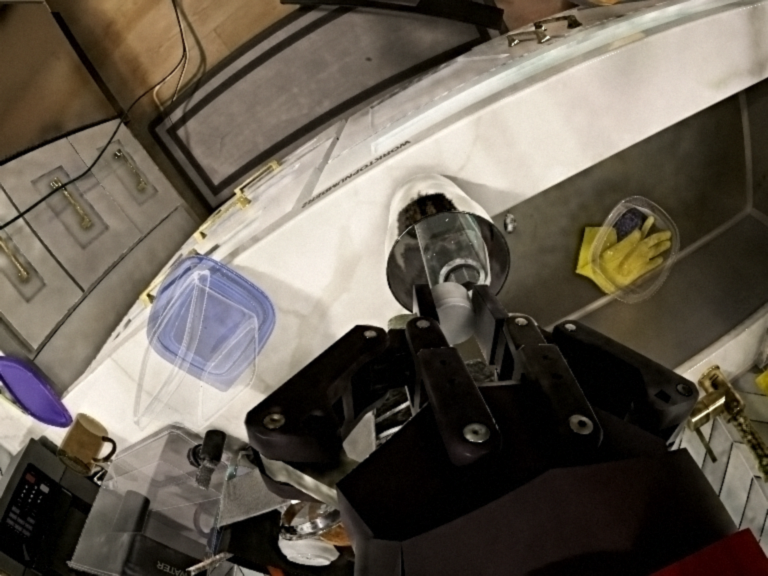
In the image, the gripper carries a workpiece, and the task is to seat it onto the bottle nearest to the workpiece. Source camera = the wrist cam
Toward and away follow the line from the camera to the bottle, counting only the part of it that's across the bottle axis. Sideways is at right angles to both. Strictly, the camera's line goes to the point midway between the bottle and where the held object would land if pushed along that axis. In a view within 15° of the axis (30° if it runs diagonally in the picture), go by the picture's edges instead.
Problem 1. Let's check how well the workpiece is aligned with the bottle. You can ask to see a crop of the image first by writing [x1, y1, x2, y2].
[370, 220, 490, 340]
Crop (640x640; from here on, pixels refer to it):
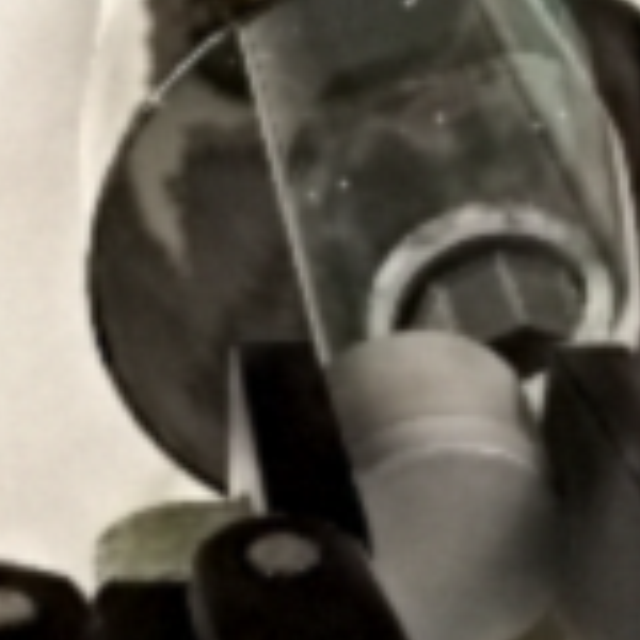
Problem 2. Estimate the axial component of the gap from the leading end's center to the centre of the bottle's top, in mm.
1.6 mm
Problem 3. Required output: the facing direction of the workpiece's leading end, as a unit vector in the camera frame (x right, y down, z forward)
[-0.01, -0.53, 0.85]
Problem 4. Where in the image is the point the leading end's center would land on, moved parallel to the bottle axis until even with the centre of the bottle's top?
[404, 426]
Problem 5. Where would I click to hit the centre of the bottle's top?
[521, 395]
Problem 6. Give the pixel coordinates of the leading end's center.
[407, 437]
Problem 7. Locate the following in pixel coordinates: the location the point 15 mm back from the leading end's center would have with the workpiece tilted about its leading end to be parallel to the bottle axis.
[436, 540]
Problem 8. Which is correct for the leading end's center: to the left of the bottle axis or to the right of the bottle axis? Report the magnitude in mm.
Left, 11.1 mm
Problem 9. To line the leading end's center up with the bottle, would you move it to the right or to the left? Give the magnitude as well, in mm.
Right, 11.1 mm
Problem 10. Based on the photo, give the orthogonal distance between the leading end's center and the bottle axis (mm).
11.1 mm
